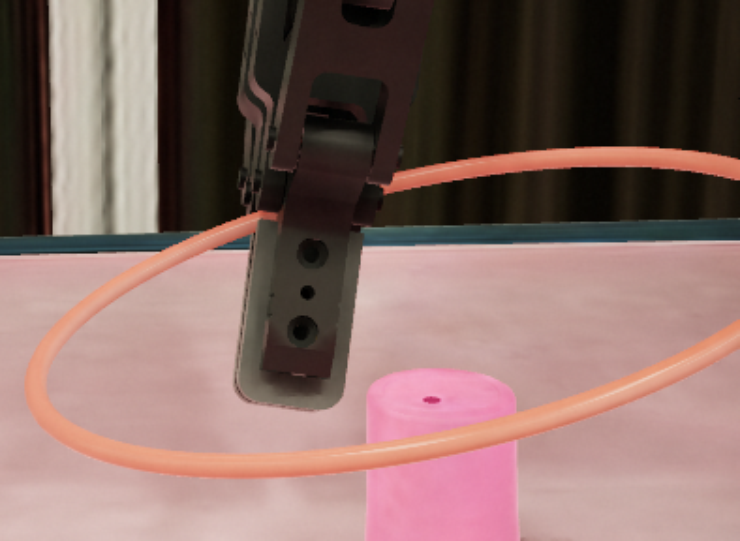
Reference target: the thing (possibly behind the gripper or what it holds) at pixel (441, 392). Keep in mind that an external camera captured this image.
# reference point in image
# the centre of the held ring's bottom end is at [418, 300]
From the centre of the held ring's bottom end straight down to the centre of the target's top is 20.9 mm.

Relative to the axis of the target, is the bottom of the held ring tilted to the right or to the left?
Right
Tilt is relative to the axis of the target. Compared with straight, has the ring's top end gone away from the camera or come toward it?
Toward
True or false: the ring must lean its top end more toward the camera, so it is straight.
False
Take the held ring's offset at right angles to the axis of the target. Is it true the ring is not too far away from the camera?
Yes
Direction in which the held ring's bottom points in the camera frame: [0.23, 0.93, 0.30]
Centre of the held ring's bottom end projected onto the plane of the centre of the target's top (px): [415, 409]
